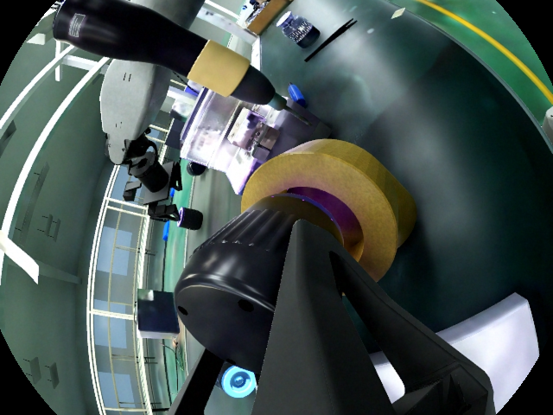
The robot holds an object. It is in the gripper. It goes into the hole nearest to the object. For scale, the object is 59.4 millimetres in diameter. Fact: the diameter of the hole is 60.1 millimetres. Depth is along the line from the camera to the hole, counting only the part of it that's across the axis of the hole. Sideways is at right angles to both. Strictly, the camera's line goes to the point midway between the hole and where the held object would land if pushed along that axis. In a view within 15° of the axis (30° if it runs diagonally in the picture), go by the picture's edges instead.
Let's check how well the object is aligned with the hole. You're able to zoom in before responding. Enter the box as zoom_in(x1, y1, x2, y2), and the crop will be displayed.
zoom_in(160, 120, 420, 380)
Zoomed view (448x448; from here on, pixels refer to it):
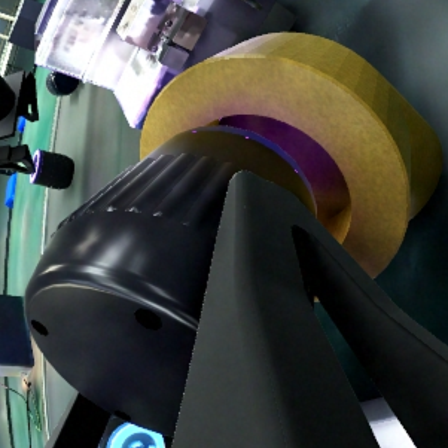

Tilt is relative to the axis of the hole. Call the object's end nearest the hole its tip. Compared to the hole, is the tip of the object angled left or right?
Left.

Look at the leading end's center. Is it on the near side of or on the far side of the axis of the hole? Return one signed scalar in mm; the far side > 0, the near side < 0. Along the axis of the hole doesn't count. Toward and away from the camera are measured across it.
4

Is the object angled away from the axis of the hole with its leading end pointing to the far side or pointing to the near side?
Far side

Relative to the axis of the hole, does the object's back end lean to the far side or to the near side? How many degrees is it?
12° to the near side
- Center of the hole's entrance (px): [258, 202]
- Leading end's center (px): [224, 211]
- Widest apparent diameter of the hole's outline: 184 px
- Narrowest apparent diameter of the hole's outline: 142 px
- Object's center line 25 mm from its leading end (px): [200, 258]
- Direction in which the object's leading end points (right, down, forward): [0.31, -0.35, 0.89]
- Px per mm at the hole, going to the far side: 2.4
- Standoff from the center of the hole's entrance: 8 mm
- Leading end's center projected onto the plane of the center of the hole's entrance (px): [235, 198]
